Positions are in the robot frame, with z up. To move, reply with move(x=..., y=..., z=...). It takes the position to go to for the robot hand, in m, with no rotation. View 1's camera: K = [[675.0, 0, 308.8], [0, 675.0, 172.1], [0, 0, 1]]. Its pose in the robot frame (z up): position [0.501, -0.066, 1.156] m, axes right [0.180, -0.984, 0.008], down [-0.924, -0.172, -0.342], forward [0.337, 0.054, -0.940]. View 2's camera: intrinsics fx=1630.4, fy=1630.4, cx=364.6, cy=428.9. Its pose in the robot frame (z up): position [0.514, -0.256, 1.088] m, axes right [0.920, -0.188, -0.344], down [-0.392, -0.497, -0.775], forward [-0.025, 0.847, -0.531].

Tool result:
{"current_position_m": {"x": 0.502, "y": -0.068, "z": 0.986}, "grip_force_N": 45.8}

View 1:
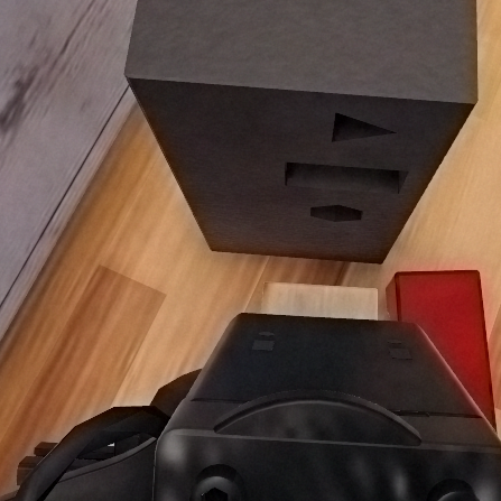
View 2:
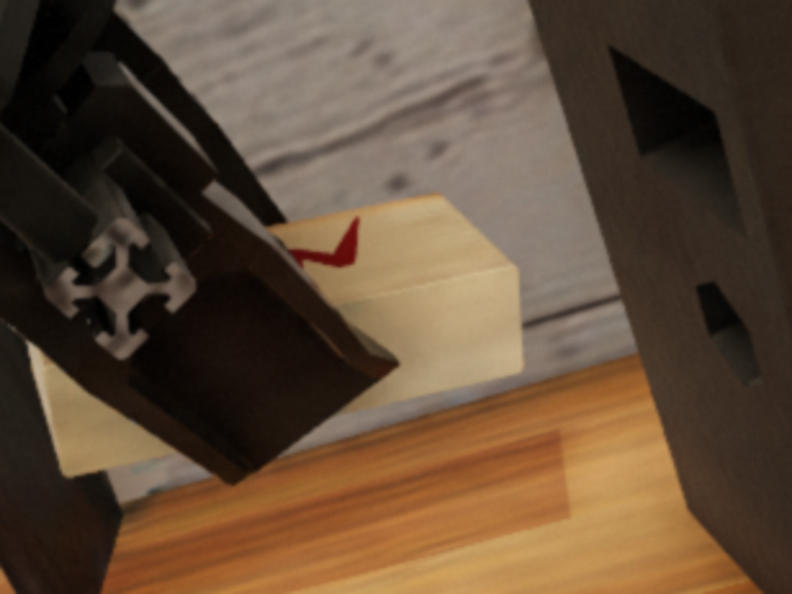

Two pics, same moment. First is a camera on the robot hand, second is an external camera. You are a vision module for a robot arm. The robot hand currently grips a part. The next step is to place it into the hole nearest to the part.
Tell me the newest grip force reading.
45.8 N
